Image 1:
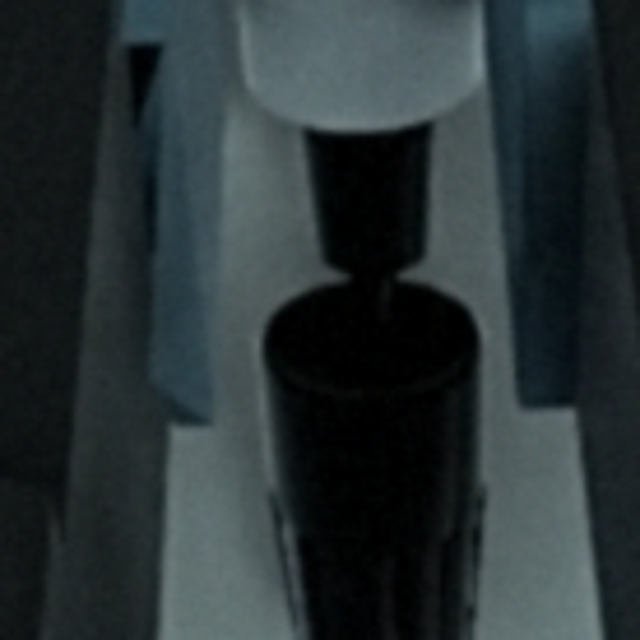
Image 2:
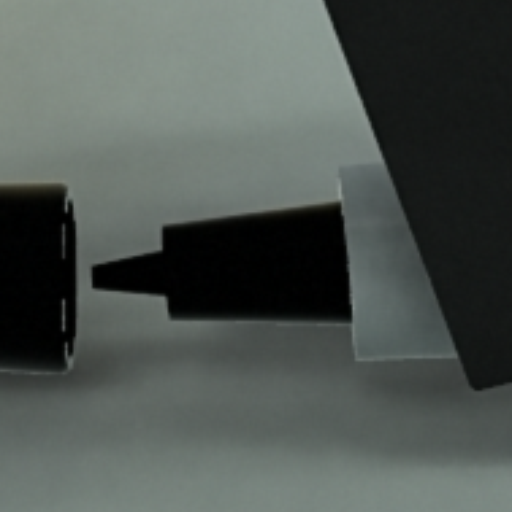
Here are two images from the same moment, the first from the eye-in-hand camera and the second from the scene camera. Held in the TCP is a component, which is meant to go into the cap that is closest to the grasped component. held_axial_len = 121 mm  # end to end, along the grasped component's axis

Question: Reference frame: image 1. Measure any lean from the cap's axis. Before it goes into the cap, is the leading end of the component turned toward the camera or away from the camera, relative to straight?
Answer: away
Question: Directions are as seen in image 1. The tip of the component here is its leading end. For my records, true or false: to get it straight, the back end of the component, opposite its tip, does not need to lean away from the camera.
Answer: False
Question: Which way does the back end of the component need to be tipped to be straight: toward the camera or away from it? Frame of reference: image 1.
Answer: The back end needs to be tipped away from the camera.
